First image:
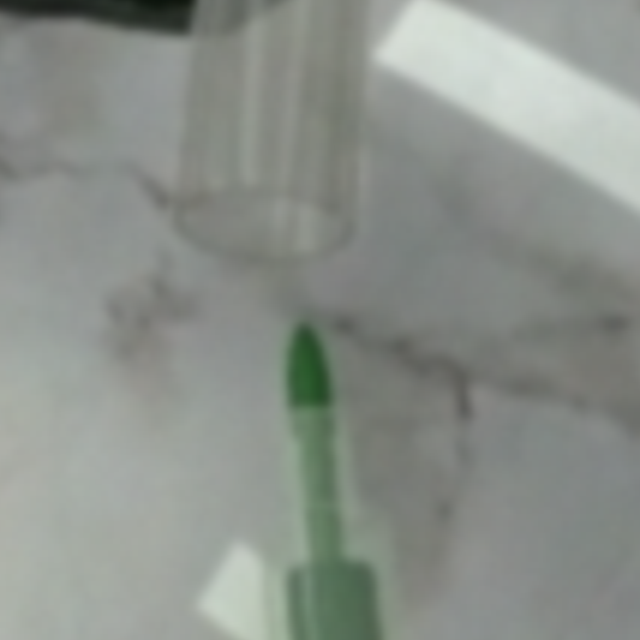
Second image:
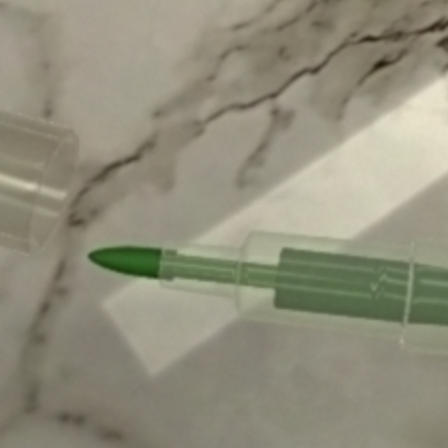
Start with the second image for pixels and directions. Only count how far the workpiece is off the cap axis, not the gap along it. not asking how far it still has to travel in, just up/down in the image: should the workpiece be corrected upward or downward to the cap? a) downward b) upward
b

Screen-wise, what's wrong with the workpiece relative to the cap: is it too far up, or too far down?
It's too far down on the screen.

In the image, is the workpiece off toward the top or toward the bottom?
Bottom

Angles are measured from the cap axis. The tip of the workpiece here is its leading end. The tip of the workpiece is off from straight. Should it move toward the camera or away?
away

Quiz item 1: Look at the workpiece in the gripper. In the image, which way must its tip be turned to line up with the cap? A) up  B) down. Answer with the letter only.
A

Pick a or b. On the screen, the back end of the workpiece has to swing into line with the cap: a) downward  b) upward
a

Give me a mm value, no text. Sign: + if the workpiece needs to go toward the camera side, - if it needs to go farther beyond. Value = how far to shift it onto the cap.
8.0

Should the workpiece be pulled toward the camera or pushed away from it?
pulled

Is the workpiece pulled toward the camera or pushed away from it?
pushed
